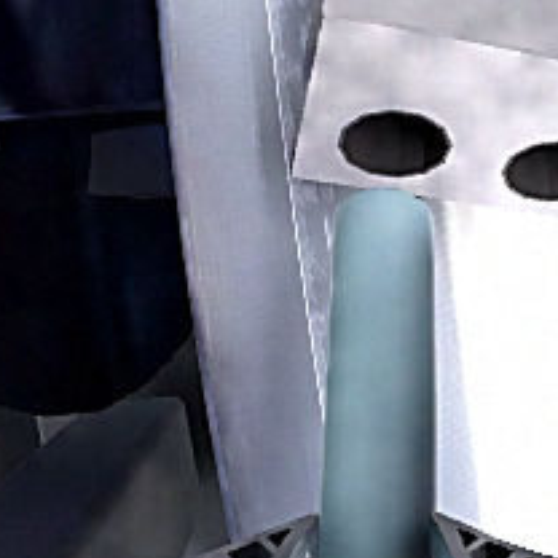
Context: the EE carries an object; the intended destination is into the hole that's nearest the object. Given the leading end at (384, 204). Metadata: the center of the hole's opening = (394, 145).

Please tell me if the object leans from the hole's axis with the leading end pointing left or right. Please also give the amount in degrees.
Left, 1°
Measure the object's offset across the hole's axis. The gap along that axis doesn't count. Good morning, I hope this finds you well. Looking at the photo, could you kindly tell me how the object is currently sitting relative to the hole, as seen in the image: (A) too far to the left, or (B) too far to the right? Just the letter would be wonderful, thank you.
A
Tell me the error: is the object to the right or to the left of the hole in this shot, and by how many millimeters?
To the left, 2 millimeters
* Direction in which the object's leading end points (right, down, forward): [0.02, -0.87, 0.50]
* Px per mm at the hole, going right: 5.3
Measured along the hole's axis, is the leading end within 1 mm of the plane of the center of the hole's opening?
No
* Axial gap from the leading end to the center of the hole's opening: 12 mm
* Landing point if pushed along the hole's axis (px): (386, 150)
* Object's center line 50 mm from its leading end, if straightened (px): (371, 477)
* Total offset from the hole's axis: 2 mm
